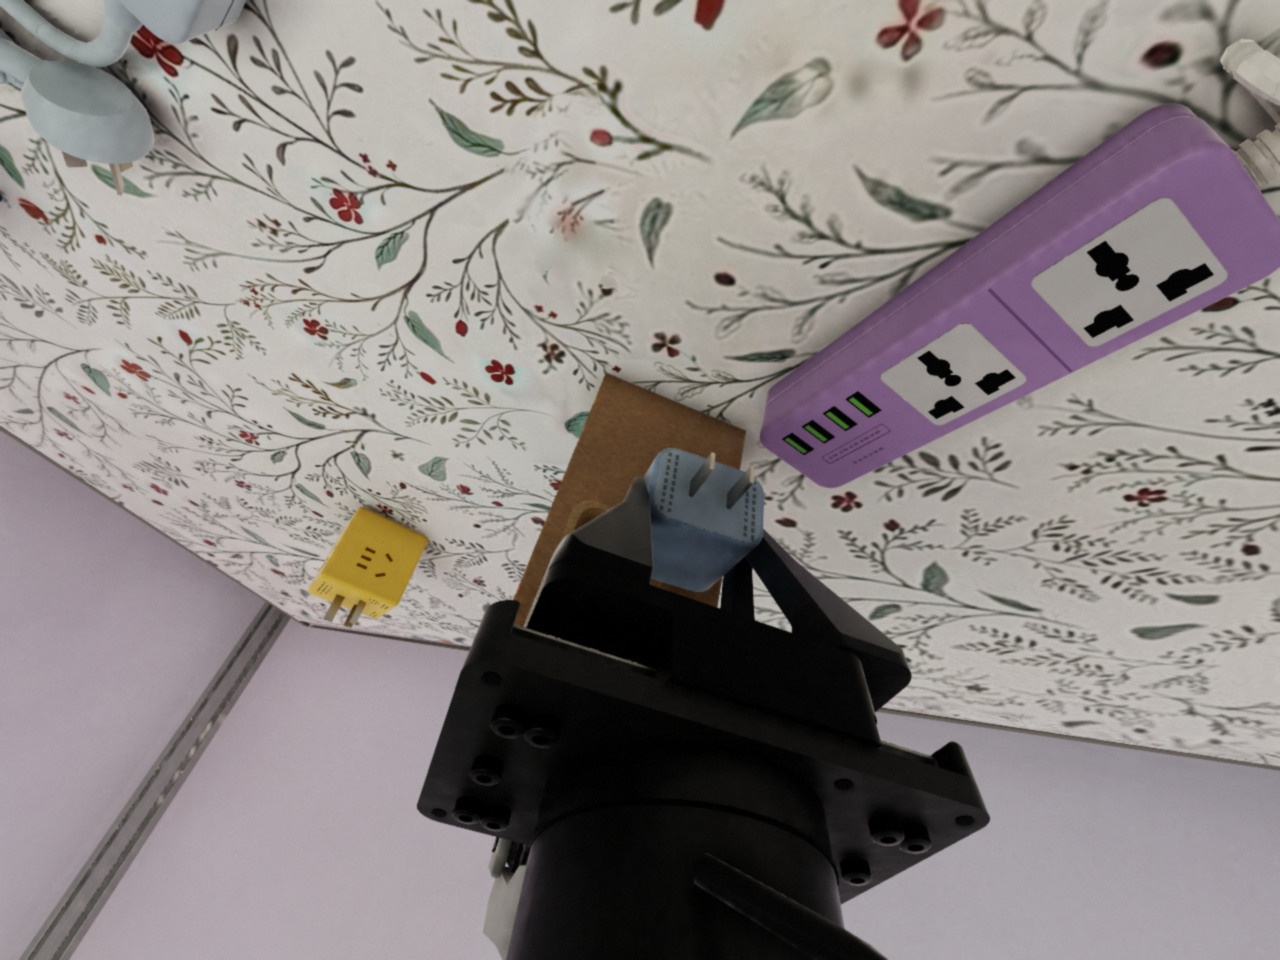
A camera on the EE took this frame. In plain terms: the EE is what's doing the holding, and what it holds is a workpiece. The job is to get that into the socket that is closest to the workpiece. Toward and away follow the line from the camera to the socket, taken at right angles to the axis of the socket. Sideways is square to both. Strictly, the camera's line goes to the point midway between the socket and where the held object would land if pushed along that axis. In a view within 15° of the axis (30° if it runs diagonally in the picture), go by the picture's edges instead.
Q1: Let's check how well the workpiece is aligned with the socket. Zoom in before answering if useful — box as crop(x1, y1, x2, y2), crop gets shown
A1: crop(510, 410, 800, 700)
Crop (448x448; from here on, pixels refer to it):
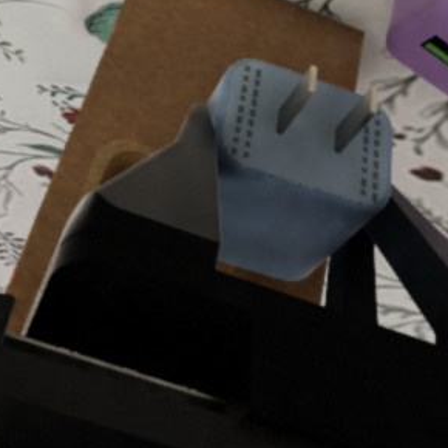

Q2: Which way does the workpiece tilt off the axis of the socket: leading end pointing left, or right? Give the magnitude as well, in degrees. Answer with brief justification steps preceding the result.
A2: Leading end at (241, 213)
50 mm back along its center line: (333, 102)
If it were straight, that would be at (330, 102)
The difference has a component of 2.2 px right
At about 5.22 px/mm, that's 2.2 / 5.22 = 0.4 mm
Its back end leans asin(0.4 / 50) = 0° that way
=> 0°

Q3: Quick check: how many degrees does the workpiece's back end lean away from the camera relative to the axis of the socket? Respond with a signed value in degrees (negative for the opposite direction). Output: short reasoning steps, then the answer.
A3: Leading end at (241, 213)
50 mm back along its center line: (333, 102)
If it were straight, that would be at (330, 102)
The difference has a component of 1.7 px away from the camera
At about 3.84 px/mm, that's 1.7 / 3.84 = 0.4 mm
Its back end leans asin(0.4 / 50) = 0° that way
=> 0

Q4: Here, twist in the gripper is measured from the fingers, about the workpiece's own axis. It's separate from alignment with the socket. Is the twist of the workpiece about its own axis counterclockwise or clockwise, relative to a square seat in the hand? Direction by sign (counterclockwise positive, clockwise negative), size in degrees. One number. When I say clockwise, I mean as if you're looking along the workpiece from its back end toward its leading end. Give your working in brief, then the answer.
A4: Across its leading end, its midline runs from (166, 190) to (315, 235)
Square in the fingers, that would run from (166, 187) to (314, 238)
So it's rolled about 2° counterclockwise
=> +2

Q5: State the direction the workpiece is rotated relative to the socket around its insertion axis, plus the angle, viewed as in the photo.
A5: counterclockwise, 5°

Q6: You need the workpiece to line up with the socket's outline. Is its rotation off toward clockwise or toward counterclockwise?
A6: It's off toward counterclockwise.
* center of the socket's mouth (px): (169, 216)
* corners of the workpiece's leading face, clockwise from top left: (176, 139), (319, 185), (310, 290), (154, 244)
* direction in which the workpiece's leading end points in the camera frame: [-0.31, 0.53, 0.79]
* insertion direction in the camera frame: [-0.30, 0.53, 0.80]
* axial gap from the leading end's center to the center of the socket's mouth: 18.5 mm
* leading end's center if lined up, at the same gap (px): (190, 183)
